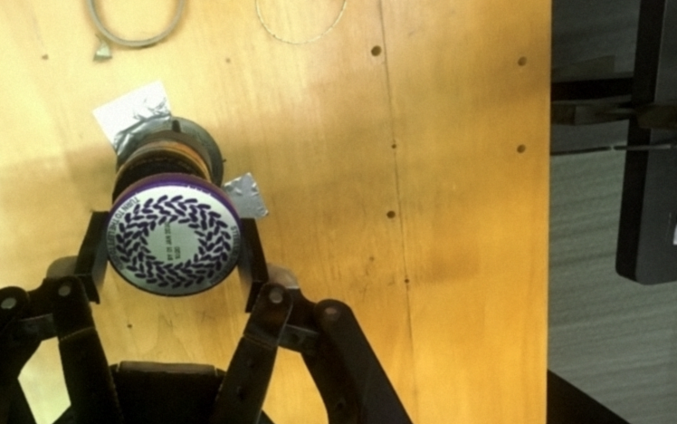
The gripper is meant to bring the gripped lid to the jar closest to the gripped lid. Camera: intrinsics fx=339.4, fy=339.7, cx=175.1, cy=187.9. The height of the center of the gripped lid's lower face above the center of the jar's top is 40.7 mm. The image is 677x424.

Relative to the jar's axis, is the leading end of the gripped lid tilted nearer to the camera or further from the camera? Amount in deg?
13° nearer

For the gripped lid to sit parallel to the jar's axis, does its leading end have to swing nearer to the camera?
no

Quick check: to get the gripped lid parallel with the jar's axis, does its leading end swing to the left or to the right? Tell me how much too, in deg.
2° right

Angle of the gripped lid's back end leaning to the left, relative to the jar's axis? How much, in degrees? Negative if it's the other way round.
-2

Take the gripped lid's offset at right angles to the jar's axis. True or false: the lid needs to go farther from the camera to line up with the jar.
True

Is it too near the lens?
Yes
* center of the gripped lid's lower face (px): (173, 233)
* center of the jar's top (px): (158, 210)
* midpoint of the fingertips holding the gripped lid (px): (174, 221)
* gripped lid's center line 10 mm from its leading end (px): (173, 245)
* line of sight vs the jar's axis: 18°
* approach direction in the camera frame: [0.02, -0.23, 0.97]
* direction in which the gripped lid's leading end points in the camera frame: [0.02, -0.45, 0.89]
